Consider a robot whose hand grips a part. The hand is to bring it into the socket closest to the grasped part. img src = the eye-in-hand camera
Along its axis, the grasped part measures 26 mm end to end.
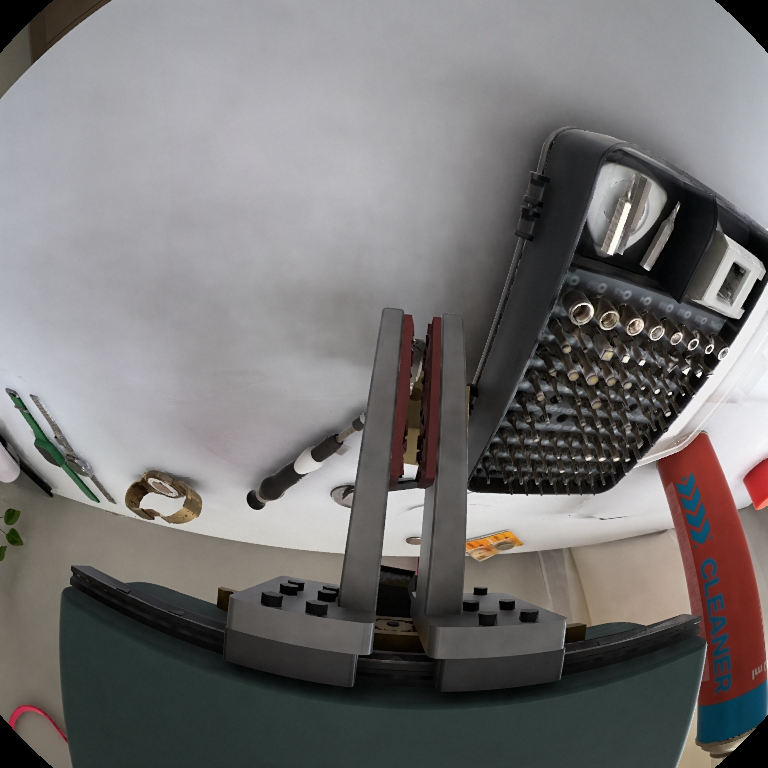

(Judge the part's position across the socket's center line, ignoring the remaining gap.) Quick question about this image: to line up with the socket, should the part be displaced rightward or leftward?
It should be displaced rightward.

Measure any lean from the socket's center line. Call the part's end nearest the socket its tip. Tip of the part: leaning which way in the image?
Right

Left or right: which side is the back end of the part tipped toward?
Left
